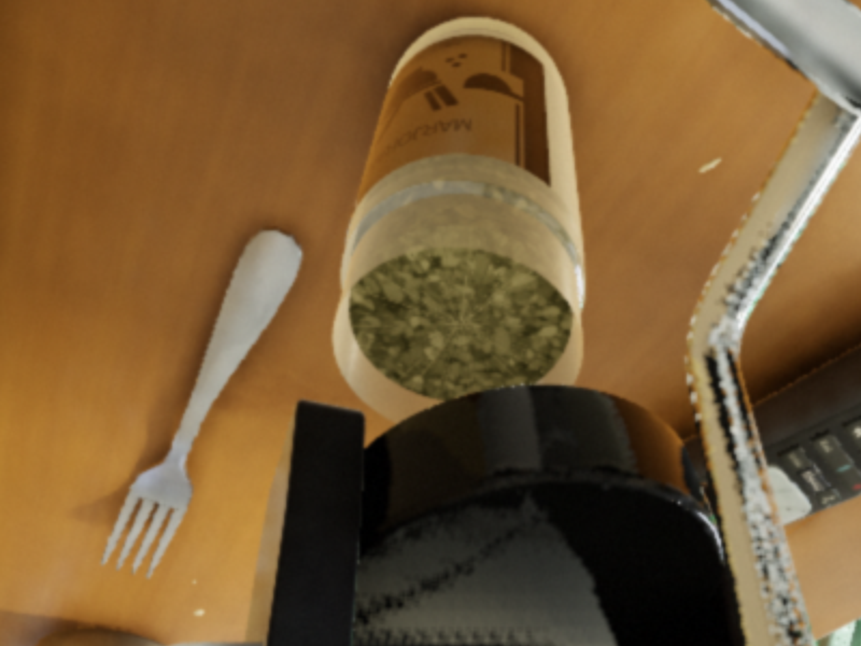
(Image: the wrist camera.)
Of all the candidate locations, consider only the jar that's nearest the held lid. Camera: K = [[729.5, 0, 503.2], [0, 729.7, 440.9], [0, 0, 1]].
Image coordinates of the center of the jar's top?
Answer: [460, 323]
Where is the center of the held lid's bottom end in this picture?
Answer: [513, 520]
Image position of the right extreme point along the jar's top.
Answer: [572, 329]
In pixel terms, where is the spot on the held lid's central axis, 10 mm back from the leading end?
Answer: [526, 588]
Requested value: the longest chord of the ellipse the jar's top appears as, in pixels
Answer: 224 px
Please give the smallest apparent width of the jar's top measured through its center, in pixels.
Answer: 175 px
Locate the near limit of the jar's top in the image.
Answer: [461, 224]
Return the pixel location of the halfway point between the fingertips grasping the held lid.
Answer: [509, 475]
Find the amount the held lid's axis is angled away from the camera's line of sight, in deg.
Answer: 53 deg
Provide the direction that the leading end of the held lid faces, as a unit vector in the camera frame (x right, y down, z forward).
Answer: [-0.14, -0.71, 0.69]
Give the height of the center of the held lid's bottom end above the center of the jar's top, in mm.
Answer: 41.8 mm
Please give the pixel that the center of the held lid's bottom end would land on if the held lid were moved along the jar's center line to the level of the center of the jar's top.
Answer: [514, 310]
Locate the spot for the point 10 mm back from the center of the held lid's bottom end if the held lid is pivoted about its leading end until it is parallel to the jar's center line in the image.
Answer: [513, 591]
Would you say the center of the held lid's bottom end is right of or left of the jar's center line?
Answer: right
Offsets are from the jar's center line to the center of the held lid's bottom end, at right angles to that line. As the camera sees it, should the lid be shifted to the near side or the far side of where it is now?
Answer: the far side
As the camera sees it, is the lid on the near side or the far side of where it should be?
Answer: the near side
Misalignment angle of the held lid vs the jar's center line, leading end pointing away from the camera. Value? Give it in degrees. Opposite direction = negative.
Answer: 2
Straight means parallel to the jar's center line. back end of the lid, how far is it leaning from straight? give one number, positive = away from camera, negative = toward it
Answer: -2°
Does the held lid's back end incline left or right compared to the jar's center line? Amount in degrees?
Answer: right, 8 deg
